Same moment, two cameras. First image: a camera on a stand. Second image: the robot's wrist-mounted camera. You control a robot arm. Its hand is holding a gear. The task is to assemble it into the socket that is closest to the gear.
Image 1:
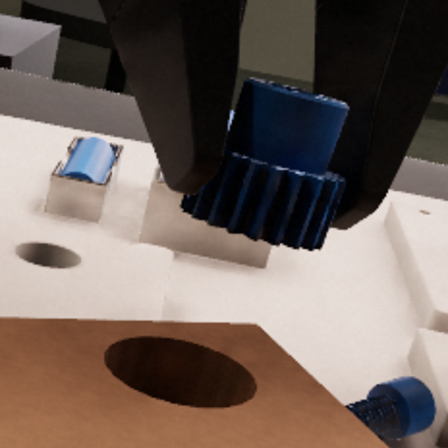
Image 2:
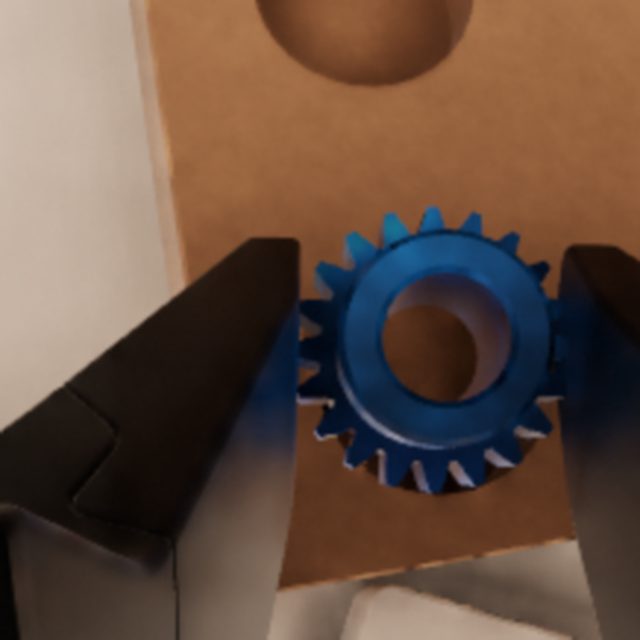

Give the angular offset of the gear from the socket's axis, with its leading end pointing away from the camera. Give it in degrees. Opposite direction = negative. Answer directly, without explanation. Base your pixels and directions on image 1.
-7.4
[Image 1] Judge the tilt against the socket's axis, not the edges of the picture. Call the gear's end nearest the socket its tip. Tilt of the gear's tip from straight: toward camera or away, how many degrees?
Toward, 7.4°
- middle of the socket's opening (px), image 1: (179,370)
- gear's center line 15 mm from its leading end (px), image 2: (440,343)
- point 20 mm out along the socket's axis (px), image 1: (210,253)
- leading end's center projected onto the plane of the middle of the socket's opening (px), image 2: (378,399)
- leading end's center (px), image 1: (250,226)
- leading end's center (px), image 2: (423,358)
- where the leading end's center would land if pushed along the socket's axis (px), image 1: (212,366)
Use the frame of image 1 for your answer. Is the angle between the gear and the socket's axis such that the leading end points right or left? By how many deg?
left, 3.8°
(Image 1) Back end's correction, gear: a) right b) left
b
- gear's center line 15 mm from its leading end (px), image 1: (284,128)
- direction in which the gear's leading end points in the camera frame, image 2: [0.00, 0.16, 0.99]
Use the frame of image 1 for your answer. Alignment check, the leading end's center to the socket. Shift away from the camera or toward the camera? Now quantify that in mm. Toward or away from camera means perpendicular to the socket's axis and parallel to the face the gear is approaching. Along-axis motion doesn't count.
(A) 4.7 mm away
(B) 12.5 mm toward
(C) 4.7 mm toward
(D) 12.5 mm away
C
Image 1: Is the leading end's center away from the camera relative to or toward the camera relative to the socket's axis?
away
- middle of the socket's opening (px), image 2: (438,373)
